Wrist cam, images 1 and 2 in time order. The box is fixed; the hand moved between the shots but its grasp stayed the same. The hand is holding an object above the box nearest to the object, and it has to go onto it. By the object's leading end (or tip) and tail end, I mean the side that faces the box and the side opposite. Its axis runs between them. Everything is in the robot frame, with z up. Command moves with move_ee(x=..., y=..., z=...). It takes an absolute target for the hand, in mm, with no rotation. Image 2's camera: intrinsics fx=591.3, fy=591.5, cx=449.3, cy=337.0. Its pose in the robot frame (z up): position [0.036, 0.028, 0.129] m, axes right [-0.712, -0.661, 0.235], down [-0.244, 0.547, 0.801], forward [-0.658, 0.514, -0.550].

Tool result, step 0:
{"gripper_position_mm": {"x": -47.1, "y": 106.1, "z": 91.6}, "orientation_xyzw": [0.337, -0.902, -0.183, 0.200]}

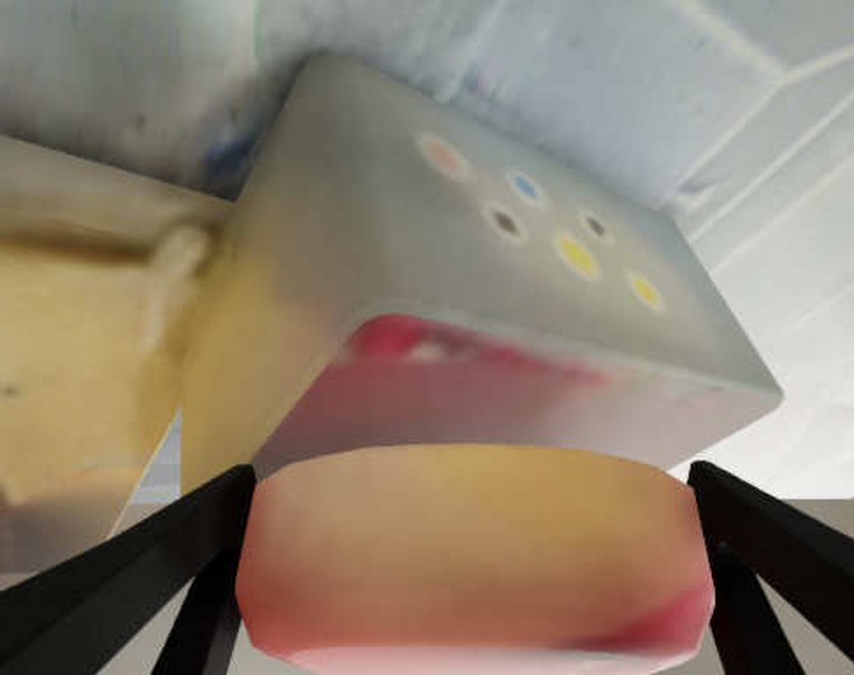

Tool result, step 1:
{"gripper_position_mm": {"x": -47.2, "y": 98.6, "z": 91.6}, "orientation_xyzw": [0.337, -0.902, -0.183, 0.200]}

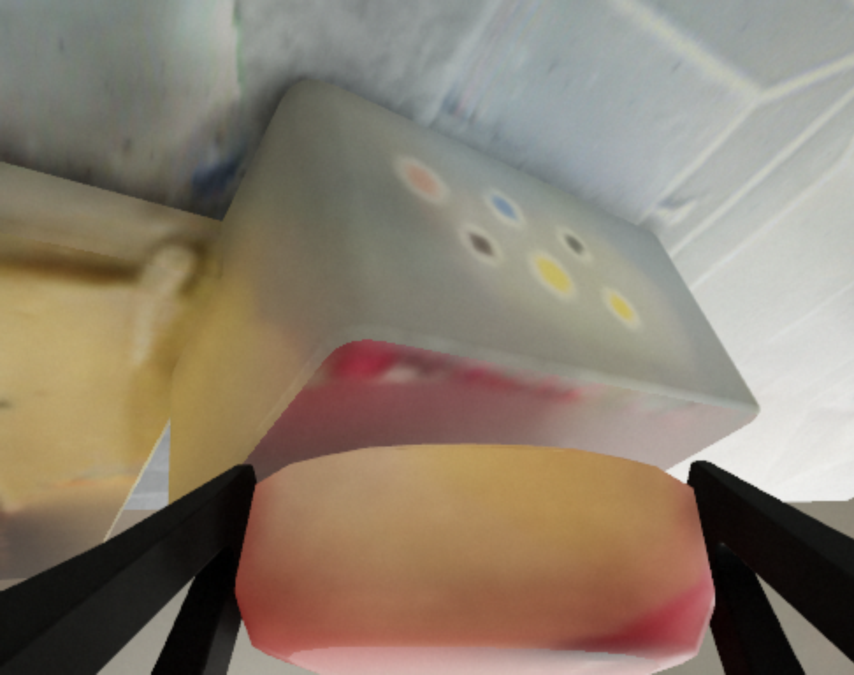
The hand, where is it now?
{"x": -47.2, "y": 98.6, "z": 91.6}
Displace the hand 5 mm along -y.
move_ee(x=-47.2, y=93.6, z=91.6)
